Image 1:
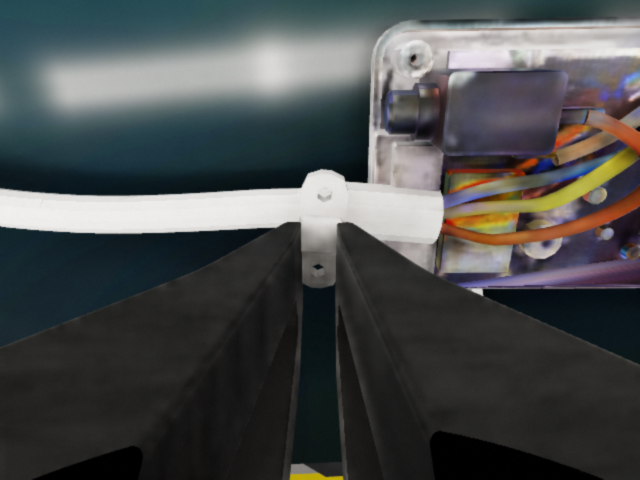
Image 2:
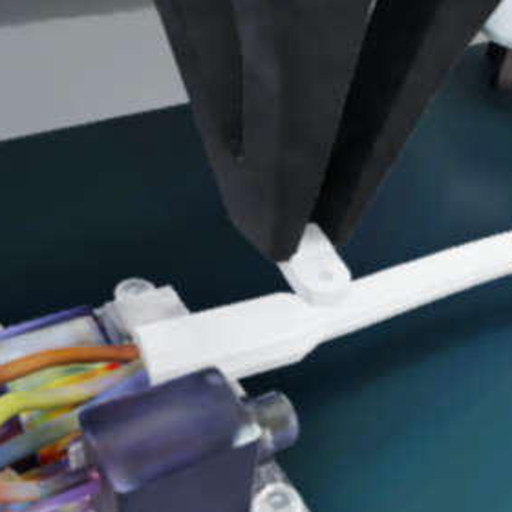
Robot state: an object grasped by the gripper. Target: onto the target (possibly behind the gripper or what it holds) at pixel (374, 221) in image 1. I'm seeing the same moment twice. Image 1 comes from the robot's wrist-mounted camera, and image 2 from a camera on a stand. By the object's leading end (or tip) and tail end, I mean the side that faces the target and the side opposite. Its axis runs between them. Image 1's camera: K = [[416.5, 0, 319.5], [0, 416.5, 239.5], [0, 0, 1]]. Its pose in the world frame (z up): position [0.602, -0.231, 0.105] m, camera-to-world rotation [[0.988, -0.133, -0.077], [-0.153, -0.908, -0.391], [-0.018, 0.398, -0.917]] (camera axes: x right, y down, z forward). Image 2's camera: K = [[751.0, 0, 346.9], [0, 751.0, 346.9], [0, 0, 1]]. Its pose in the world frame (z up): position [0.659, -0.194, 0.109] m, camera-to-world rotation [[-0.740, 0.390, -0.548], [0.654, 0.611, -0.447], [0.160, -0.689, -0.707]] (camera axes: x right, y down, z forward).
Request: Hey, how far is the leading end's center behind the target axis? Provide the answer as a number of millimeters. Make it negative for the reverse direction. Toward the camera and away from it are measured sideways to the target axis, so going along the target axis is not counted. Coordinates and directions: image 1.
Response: -4.1

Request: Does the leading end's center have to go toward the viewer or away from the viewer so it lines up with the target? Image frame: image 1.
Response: away

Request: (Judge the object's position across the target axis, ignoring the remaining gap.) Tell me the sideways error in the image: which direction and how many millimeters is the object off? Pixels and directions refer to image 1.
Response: Left, 10.2 mm

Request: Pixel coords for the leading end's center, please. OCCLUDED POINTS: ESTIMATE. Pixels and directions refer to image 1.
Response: [321, 227]

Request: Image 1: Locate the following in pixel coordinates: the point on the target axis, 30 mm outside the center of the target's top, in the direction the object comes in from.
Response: [397, 299]

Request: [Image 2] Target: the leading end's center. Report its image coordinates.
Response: [301, 260]

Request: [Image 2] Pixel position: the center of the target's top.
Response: [226, 317]

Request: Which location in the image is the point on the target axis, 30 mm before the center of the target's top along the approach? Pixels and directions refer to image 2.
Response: [237, 149]

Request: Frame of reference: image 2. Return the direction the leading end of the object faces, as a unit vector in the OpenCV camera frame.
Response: [-0.17, 0.68, 0.72]

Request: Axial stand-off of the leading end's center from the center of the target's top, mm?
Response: 10.2 mm

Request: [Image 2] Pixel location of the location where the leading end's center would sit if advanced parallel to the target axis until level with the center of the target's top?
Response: [293, 309]

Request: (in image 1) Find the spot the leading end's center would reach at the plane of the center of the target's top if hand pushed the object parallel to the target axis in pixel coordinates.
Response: [322, 209]
